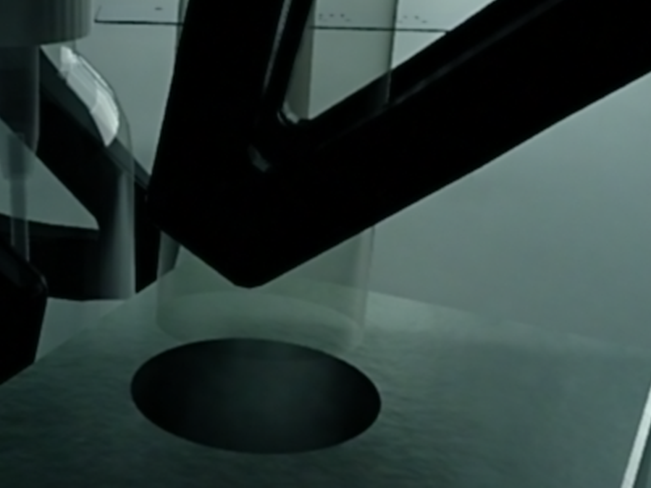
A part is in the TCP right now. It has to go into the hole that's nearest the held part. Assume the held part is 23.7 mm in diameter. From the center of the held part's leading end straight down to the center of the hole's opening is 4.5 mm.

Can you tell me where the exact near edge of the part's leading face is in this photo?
(256, 359)

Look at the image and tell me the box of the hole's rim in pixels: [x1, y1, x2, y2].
[130, 338, 381, 454]

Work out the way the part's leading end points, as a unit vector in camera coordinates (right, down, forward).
[-0.07, 0.97, 0.22]

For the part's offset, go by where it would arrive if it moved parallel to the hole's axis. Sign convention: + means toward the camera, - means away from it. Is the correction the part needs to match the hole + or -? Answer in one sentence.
The correction is +.

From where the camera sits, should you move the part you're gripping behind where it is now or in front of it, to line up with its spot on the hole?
In front

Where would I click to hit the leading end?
(258, 323)

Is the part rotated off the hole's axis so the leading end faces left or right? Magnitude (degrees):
2° left

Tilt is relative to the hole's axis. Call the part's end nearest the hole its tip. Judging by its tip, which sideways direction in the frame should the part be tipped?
Right

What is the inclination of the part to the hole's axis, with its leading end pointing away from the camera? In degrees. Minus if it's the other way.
-5

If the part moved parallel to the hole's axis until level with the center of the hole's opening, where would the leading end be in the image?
(256, 358)

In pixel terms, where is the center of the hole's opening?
(254, 390)

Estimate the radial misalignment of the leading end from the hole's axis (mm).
8
